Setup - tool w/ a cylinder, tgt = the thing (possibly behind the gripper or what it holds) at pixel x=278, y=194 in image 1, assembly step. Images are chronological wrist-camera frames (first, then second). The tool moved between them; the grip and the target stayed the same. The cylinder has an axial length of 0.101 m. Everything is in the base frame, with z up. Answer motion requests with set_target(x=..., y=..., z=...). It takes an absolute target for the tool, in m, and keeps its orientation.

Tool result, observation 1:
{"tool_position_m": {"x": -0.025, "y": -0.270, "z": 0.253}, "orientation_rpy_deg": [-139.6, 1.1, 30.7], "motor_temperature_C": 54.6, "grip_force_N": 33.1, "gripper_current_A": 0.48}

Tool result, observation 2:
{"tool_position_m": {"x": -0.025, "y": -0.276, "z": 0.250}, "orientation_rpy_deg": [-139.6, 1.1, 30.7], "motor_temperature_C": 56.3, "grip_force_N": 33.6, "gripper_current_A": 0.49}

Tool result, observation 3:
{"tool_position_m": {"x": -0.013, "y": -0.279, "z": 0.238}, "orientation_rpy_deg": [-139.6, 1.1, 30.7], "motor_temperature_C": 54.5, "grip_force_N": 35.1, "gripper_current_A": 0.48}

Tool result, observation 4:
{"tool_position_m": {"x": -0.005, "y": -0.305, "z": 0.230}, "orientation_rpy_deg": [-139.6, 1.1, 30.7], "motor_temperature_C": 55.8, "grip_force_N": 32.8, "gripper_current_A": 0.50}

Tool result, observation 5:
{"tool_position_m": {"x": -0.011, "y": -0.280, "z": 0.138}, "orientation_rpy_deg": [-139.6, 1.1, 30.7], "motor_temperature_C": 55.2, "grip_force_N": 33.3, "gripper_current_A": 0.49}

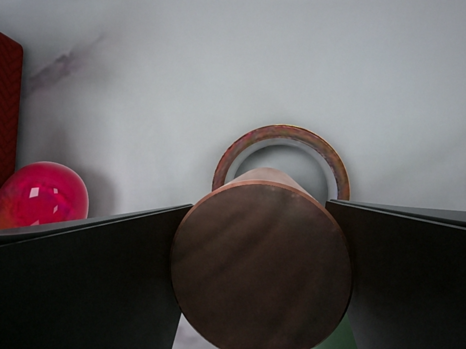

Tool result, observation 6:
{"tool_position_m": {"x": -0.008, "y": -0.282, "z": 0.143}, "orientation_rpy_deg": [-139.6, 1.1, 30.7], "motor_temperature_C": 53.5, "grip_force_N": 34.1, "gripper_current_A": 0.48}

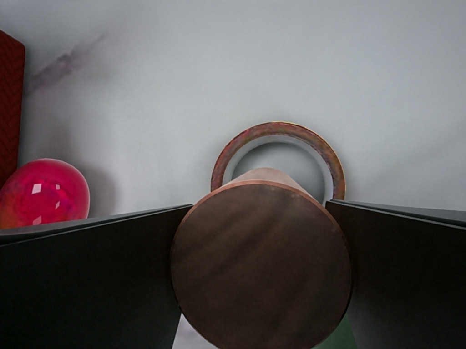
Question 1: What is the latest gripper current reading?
0.48 A
